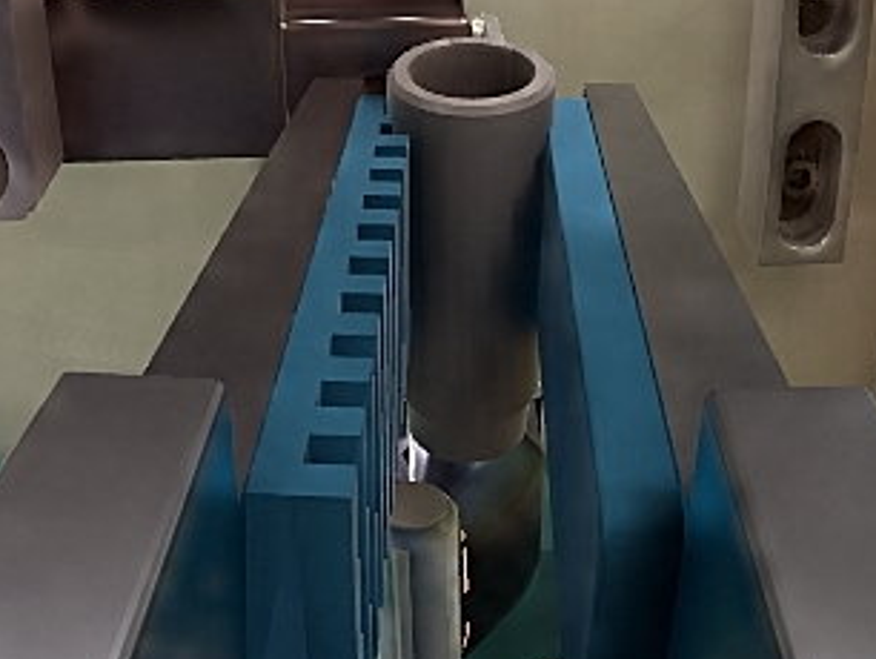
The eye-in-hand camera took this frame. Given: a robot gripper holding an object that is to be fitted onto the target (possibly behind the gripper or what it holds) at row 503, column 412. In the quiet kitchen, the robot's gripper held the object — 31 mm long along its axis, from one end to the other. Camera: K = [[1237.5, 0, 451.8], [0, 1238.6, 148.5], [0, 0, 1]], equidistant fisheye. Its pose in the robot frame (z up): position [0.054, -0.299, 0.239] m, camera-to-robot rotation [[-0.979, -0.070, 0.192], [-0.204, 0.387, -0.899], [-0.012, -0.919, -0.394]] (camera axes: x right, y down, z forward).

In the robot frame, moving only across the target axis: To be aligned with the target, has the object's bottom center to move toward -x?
no

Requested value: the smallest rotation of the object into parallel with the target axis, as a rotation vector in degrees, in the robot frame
[6, 2, 0]

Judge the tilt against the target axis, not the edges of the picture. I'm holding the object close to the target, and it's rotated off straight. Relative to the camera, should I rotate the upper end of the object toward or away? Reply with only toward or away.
away

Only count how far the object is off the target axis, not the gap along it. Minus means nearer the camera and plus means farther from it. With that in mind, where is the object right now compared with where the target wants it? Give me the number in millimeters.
+1.5 mm

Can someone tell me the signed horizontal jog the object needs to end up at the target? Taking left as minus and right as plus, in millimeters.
-4.5 mm

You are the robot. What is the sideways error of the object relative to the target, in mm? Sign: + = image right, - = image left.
+4.5 mm

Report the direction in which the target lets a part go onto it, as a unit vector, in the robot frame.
[0.00, 0.00, -1.00]

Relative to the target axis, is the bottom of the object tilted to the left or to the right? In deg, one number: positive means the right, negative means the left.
-1

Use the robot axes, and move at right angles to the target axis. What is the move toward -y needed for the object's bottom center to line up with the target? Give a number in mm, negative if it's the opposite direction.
-2.5
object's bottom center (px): (467, 422)
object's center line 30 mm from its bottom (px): (471, 76)
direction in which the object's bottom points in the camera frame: [0.00, 0.87, 0.49]
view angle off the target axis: 50 deg
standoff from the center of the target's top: 6.9 mm
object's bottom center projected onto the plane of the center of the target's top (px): (467, 490)
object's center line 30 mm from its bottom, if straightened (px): (464, 57)
